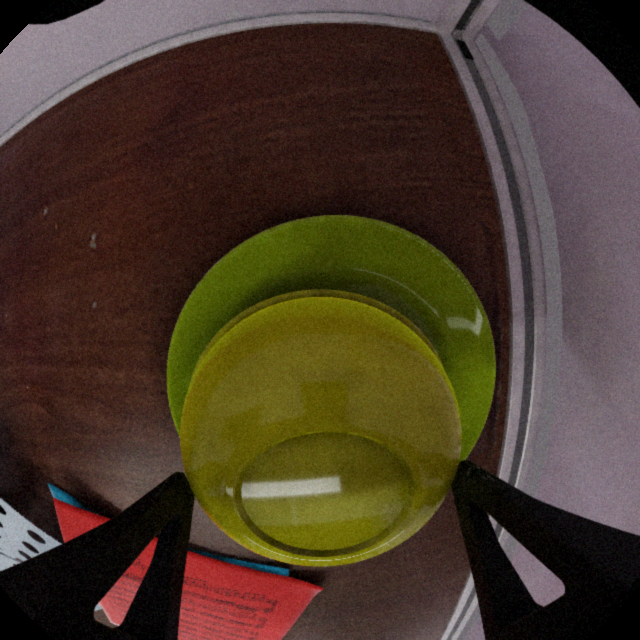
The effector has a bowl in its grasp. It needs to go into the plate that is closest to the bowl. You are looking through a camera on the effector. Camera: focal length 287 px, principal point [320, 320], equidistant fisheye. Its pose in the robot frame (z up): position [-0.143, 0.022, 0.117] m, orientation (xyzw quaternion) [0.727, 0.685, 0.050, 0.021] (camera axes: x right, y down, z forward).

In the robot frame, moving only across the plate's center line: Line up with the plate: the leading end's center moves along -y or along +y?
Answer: +y
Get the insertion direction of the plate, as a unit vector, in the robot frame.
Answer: [0.00, 0.00, -1.00]
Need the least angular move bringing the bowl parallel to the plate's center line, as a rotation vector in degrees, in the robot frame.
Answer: [-1, -1, 0]
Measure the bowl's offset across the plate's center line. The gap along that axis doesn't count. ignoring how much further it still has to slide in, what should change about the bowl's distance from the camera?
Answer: make it closer
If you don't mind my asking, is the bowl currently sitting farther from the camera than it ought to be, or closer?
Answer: farther
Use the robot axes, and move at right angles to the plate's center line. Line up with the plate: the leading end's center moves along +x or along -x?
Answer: -x
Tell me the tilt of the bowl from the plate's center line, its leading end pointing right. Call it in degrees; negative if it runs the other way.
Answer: 1
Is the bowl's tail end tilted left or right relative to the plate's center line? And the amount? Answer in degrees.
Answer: 1° left
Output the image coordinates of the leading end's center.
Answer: [320, 428]
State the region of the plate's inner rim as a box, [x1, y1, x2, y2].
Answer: [170, 222, 492, 527]
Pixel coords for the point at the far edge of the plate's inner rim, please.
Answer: [361, 524]
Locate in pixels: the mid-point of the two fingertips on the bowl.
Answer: [323, 489]
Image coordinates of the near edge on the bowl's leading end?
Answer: [293, 292]
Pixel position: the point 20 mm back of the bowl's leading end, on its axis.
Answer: [322, 454]
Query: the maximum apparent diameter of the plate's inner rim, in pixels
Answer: 323
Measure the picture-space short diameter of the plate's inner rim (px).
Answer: 303
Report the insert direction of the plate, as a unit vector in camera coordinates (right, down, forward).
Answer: [-0.04, -0.10, 0.99]
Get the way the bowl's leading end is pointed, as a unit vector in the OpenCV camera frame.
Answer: [-0.03, -0.12, 0.99]
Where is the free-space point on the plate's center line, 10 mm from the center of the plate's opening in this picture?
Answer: [343, 413]
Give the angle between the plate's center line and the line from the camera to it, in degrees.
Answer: 23
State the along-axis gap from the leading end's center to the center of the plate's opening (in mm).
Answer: 2.3
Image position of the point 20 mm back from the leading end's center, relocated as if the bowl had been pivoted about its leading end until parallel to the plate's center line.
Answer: [322, 453]
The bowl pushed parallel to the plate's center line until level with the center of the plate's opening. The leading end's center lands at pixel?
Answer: [320, 425]
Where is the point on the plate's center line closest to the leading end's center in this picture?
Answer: [341, 405]
